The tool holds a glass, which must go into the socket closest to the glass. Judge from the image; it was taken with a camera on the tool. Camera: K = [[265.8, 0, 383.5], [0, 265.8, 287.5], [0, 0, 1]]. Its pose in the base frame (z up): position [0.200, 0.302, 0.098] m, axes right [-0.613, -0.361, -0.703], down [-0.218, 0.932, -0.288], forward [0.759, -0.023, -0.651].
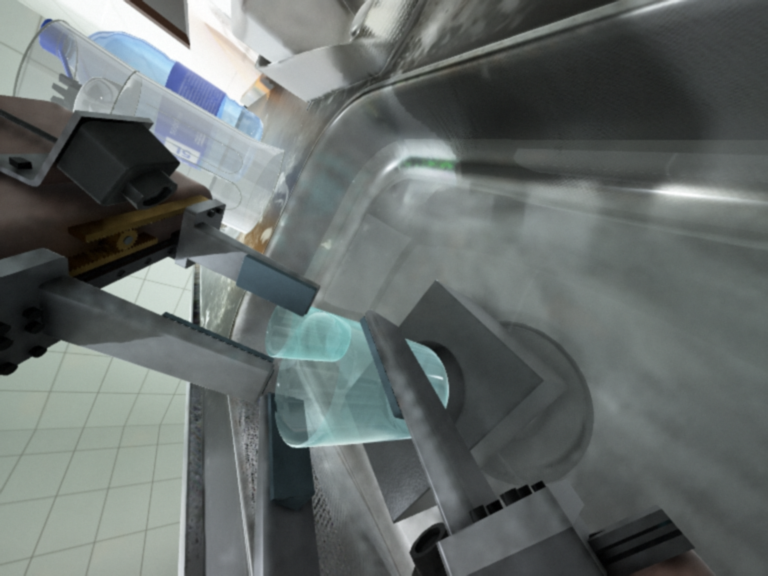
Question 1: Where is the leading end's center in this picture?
[414, 388]
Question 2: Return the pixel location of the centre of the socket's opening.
[423, 385]
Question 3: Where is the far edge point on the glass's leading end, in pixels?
[385, 386]
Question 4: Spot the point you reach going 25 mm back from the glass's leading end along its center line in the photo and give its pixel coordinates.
[383, 383]
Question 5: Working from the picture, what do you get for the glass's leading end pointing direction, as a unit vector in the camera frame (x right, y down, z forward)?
[0.73, 0.32, 0.61]
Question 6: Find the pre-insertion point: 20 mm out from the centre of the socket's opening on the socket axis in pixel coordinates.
[401, 384]
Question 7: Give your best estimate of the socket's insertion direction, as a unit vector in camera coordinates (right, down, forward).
[0.70, 0.29, 0.65]
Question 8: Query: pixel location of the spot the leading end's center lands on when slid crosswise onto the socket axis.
[419, 385]
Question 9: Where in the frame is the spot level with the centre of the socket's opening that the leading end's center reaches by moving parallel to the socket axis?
[418, 388]
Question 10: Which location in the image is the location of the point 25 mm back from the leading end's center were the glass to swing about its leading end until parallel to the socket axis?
[384, 386]
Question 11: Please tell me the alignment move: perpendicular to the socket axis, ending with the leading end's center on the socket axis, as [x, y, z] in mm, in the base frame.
[-3.0, -3.2, 0.0]
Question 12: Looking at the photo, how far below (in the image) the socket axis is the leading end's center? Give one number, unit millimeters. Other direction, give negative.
2
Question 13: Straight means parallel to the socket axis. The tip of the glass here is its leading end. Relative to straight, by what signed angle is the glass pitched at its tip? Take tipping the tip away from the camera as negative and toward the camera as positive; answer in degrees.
+2°
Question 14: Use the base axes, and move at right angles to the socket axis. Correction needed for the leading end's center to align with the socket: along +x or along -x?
-x
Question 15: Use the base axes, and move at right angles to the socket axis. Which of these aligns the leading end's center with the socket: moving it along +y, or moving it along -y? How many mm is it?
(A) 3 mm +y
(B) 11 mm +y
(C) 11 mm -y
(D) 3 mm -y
D
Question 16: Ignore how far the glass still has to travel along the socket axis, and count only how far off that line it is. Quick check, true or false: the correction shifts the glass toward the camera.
True
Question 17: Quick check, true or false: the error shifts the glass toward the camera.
False
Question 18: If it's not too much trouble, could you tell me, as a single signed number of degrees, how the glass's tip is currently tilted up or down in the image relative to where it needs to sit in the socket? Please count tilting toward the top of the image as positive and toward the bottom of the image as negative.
-3°
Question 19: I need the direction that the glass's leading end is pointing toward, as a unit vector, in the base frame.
[-0.06, 0.02, -1.00]
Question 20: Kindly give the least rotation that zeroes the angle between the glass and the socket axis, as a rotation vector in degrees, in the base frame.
[-1, -3, 0]
